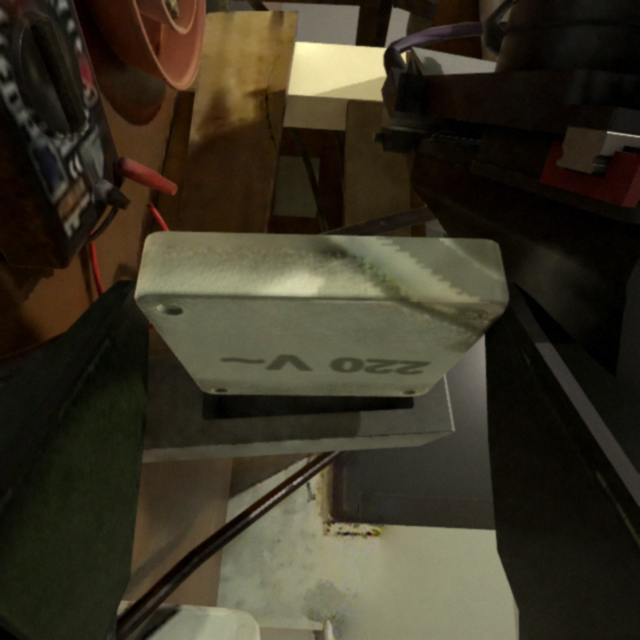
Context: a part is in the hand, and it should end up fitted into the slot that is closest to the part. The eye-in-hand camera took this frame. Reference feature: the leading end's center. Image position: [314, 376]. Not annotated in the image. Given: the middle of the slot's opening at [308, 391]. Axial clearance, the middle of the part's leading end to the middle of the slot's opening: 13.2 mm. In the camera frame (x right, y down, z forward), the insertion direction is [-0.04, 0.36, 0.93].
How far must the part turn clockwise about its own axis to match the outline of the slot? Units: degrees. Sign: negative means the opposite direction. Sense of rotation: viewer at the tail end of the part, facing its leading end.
-4
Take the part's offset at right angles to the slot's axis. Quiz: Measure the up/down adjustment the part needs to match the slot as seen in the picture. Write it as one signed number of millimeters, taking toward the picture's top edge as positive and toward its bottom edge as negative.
-2.9 mm
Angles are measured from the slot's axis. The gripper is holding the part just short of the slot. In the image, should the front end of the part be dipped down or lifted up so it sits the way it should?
up
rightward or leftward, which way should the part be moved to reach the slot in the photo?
leftward
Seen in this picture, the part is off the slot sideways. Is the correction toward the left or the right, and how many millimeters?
Toward the left, 2.2 mm
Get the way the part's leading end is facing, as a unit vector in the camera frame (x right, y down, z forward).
[-0.04, 0.41, 0.91]
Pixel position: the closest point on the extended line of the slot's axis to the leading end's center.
[308, 383]
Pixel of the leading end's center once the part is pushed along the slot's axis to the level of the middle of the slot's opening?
[314, 384]
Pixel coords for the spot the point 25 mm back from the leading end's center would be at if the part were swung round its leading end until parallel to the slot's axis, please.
[316, 357]
